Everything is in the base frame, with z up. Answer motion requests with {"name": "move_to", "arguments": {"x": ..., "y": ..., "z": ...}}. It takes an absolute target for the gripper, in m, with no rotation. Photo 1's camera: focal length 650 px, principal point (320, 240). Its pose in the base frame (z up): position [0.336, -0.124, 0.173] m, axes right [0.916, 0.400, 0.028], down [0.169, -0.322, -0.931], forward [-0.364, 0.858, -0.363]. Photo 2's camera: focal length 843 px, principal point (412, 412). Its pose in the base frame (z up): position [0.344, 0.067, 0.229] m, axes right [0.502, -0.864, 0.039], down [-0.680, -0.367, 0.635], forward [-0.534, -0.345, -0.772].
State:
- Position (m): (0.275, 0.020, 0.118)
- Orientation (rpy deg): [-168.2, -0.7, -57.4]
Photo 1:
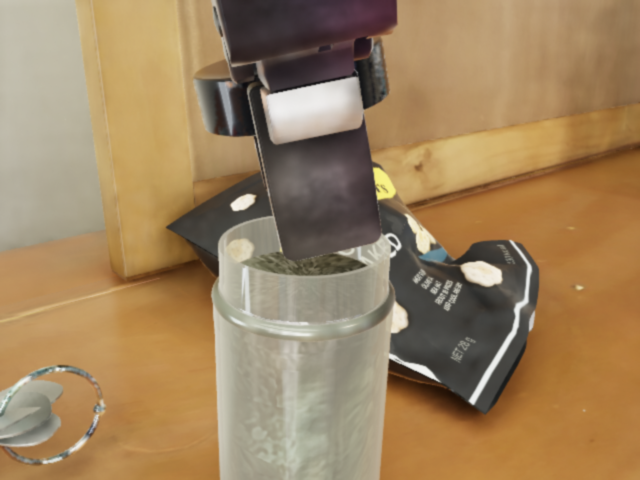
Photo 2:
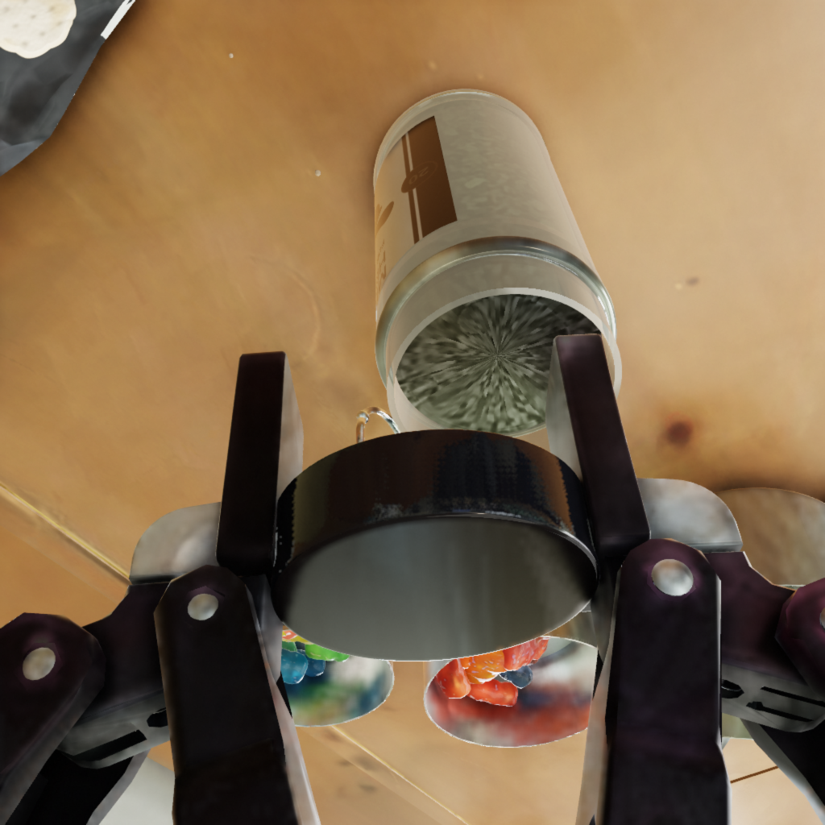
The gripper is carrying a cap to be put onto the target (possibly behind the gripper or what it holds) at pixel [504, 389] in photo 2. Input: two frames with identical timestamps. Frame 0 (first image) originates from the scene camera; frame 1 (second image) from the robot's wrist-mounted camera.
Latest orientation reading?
[-168.2, -0.7, -57.4]
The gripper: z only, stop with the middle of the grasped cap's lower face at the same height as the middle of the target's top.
{"name": "move_to", "arguments": {"x": 0.275, "y": 0.020, "z": 0.089}}
